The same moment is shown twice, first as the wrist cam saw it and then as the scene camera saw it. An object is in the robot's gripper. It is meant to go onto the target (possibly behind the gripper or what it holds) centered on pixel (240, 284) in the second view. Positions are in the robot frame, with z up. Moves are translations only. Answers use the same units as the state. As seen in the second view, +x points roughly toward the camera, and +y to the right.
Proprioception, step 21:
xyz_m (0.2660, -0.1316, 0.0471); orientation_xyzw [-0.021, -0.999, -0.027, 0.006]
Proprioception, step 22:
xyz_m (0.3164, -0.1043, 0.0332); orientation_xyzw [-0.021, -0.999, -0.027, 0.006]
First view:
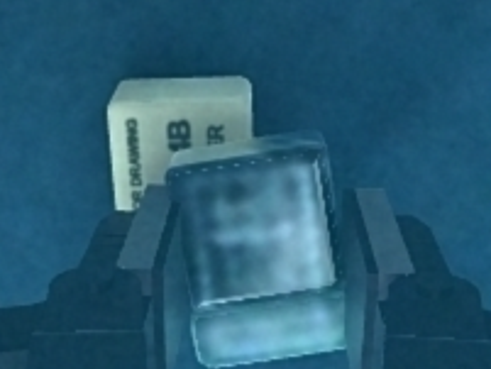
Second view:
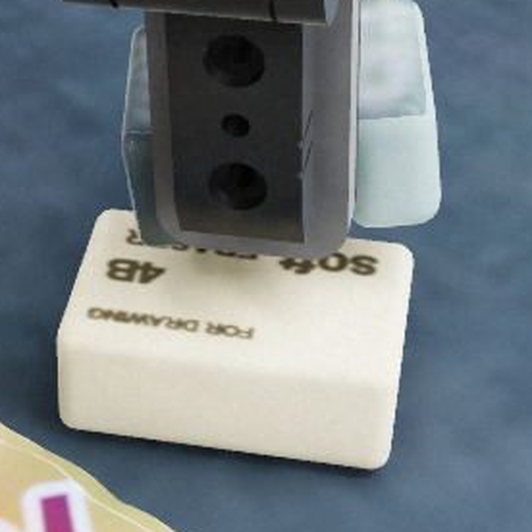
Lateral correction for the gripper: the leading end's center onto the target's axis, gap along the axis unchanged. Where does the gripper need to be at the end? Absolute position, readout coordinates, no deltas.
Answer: (0.3309, -0.1077, 0.0332)
